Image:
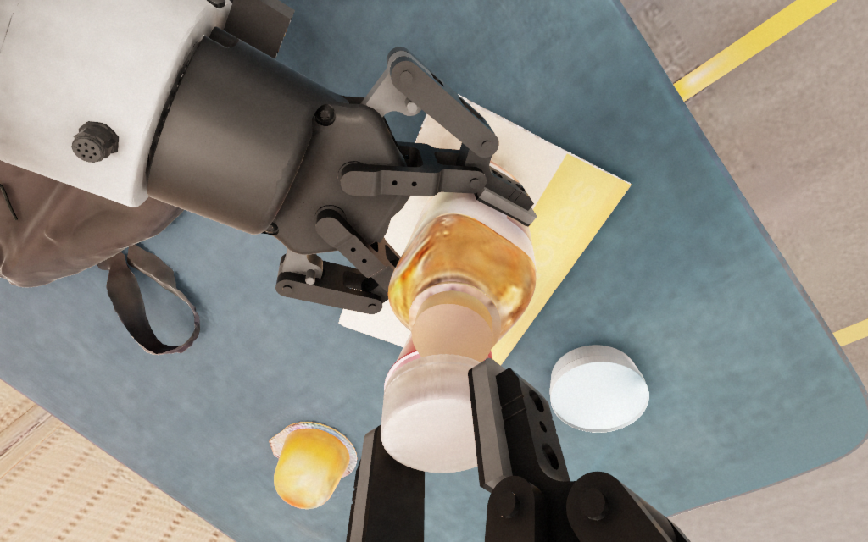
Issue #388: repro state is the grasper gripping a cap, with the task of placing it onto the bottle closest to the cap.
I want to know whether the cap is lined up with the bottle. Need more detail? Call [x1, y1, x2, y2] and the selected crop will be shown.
[300, 280, 560, 540]
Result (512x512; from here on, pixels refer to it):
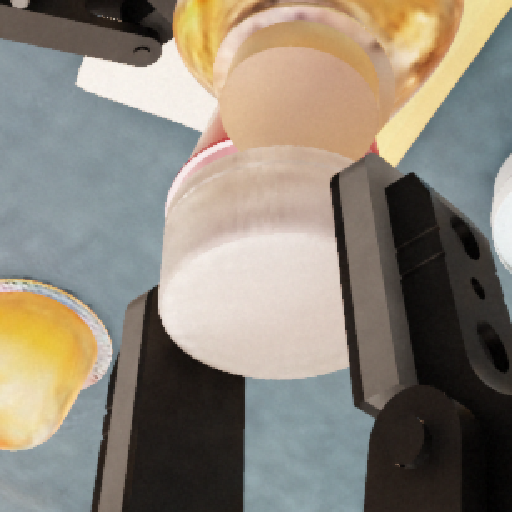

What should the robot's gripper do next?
Tilt the cap's rear end 9.8 degrees to the left and 6.7 degrees toward the viewer, pivoting on its leading end. Then slide it straight on.

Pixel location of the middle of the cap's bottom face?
(280, 224)

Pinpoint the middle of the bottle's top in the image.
(298, 115)

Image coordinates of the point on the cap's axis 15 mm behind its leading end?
(284, 303)

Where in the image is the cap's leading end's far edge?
(266, 293)

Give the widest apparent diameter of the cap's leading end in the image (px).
230 px

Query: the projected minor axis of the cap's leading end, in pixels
148 px

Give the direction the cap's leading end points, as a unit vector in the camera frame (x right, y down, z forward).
[-0.02, -0.59, 0.81]

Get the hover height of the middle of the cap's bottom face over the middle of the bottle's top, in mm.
30.5 mm

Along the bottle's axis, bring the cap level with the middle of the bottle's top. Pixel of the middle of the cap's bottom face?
(299, 115)

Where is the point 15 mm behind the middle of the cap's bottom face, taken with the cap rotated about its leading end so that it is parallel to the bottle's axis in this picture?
(269, 294)

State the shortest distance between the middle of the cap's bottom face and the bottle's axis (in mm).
0.1 mm
